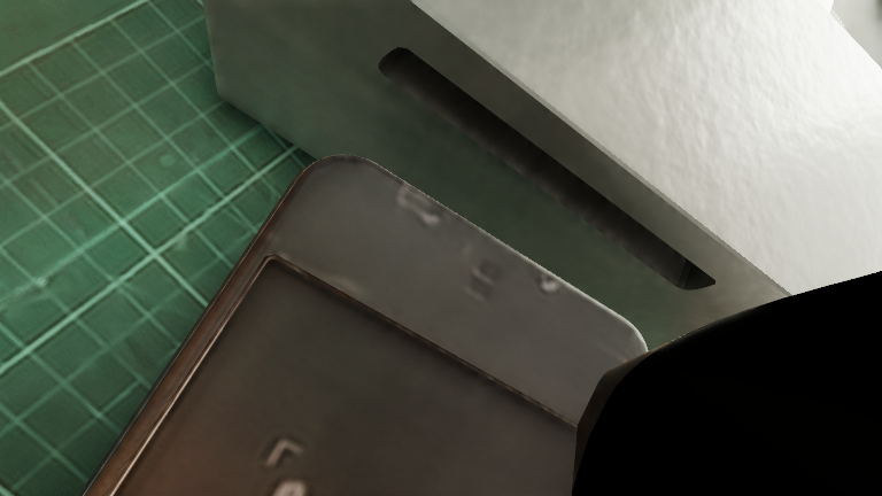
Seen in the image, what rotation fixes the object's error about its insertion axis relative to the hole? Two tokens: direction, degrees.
clockwise 5
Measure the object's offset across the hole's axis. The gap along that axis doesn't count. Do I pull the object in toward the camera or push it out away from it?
Pull it in toward the camera, 3.3 mm.
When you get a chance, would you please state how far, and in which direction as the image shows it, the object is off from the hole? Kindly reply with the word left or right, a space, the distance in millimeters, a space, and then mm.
left 4.6 mm
